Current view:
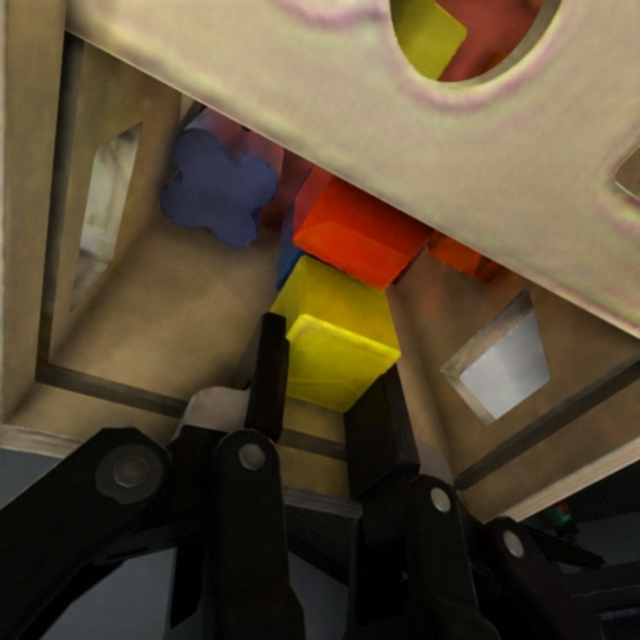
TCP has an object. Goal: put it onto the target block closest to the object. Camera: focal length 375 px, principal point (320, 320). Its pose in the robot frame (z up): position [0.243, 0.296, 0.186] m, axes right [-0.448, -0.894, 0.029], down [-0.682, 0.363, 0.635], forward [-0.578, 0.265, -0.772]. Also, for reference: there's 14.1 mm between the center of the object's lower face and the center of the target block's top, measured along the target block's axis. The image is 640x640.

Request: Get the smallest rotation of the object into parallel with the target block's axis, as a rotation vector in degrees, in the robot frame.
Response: [1, 1, 0]

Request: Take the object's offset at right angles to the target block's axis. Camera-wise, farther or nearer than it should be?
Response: Farther

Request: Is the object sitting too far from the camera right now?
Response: Yes

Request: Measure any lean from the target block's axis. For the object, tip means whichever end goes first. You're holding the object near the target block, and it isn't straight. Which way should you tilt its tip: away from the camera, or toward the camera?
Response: away

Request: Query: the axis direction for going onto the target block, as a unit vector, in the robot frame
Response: [0.00, 0.00, -1.00]

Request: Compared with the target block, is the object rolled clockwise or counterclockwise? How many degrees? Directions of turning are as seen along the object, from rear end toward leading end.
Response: 1 degree counterclockwise

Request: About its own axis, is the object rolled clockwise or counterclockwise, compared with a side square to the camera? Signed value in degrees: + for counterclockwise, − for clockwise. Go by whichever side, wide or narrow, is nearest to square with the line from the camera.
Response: -31
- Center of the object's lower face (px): (323, 306)
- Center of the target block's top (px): (329, 276)
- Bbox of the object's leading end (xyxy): [262, 252, 388, 349]
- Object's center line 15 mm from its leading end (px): (324, 338)
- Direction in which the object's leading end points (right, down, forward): [-0.02, -0.66, 0.75]
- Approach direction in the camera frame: [-0.03, -0.63, 0.77]
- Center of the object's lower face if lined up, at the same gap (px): (331, 300)
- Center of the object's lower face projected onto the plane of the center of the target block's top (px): (321, 282)
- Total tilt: 2 degrees
